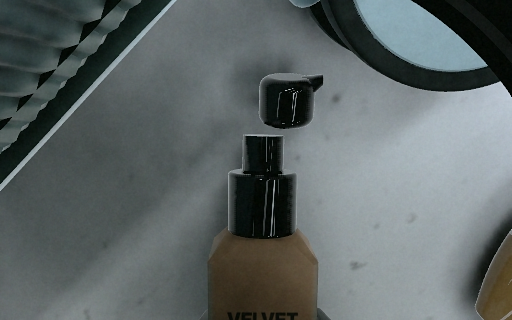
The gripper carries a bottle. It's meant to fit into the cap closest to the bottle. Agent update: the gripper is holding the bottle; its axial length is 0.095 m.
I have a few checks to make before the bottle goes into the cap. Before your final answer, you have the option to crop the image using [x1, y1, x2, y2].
[180, 80, 370, 270]
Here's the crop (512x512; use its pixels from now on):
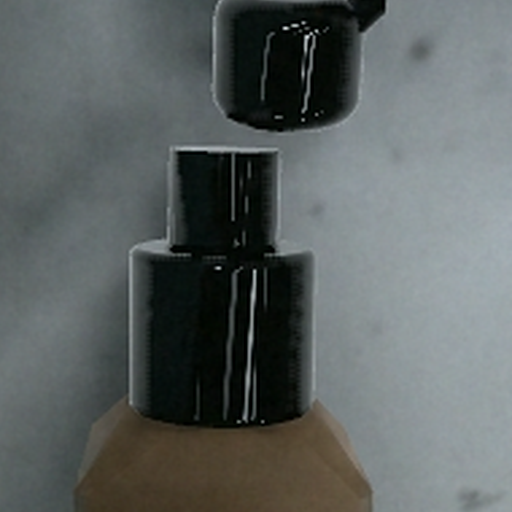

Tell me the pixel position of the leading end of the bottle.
(225, 148)

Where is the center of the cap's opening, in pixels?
(284, 115)

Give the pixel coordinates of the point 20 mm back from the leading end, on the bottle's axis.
(223, 342)

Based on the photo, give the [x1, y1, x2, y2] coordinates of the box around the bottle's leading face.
[169, 146, 281, 151]

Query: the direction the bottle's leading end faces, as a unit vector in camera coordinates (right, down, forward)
[0.01, -1.00, -0.10]

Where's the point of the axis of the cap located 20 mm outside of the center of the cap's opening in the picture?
(276, 295)

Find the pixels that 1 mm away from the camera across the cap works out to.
2.7

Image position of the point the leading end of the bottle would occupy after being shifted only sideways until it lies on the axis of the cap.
(283, 145)

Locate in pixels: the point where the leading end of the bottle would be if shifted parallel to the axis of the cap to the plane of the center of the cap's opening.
(226, 118)

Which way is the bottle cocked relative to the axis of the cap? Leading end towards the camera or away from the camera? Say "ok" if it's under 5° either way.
Away

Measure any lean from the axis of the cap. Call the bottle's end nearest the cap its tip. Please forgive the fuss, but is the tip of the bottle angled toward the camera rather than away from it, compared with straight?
No

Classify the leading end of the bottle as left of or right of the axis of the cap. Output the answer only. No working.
Left

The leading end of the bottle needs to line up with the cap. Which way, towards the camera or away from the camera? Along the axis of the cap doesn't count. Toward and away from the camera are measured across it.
Away

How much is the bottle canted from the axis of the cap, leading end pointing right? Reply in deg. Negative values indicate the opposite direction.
-1
